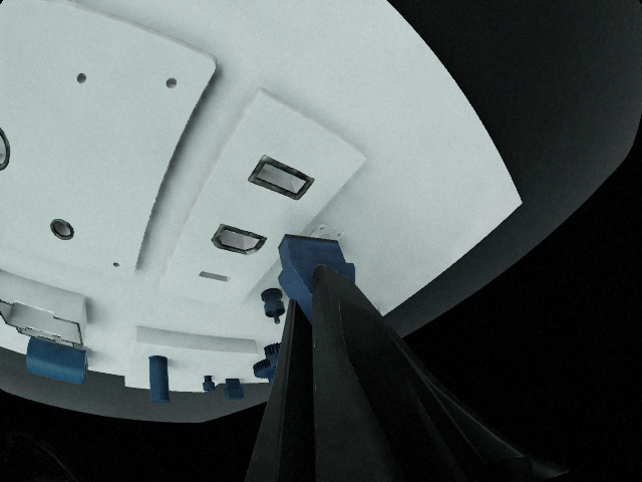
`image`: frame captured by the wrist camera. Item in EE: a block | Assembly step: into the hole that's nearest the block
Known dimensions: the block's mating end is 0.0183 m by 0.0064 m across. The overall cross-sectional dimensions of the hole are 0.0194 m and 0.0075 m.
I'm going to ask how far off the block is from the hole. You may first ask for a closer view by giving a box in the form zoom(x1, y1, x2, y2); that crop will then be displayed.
zoom(220, 140, 370, 290)
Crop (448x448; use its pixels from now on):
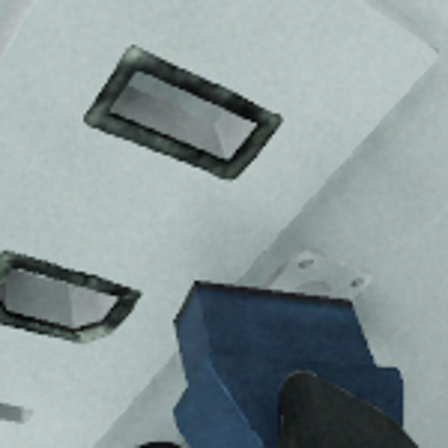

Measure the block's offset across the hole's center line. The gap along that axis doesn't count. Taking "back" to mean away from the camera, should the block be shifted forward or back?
forward

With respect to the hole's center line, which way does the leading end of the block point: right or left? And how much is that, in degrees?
Right, 0.7 deg

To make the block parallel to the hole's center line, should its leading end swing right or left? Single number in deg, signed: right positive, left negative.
-0.7

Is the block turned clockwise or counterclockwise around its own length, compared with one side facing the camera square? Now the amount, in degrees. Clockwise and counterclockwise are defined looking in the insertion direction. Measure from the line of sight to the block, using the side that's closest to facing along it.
Clockwise, 35.7 deg

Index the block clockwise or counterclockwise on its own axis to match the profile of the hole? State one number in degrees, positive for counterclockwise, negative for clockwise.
-12.1

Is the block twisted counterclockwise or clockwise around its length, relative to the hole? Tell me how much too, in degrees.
Counterclockwise, 12.1 deg

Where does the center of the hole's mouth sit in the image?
(186, 120)

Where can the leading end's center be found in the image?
(264, 310)

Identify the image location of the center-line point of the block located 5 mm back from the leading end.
(275, 348)

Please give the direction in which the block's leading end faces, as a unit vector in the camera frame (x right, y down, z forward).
[-0.26, -0.76, 0.60]

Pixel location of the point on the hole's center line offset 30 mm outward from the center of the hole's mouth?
(236, 293)

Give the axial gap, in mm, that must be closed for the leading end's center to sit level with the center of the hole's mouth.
30.5 mm

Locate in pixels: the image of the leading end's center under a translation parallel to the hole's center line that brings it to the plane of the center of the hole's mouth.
(208, 134)
